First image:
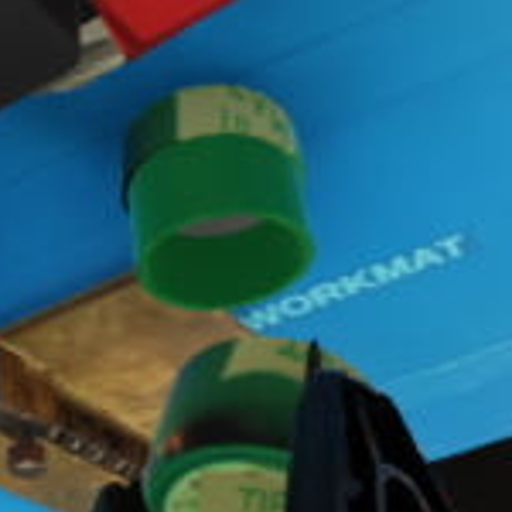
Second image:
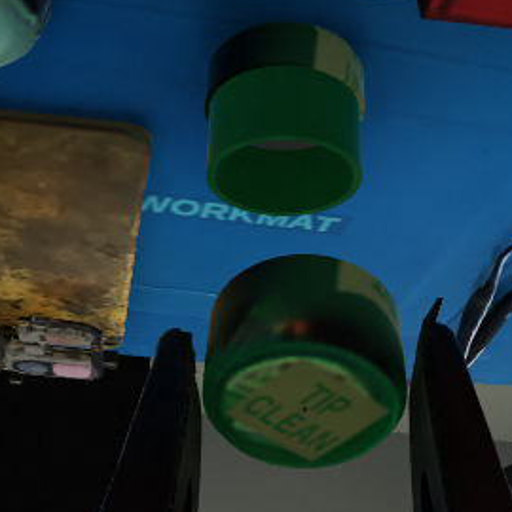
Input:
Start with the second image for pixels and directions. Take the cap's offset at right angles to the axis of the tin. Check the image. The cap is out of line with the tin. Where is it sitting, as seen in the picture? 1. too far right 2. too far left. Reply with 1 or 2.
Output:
1

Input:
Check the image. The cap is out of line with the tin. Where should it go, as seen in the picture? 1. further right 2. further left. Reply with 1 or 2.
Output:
2

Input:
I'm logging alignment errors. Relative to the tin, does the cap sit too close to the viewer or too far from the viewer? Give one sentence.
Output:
It sits too far from the viewer.

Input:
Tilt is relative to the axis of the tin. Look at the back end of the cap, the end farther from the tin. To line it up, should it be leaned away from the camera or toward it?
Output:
Away
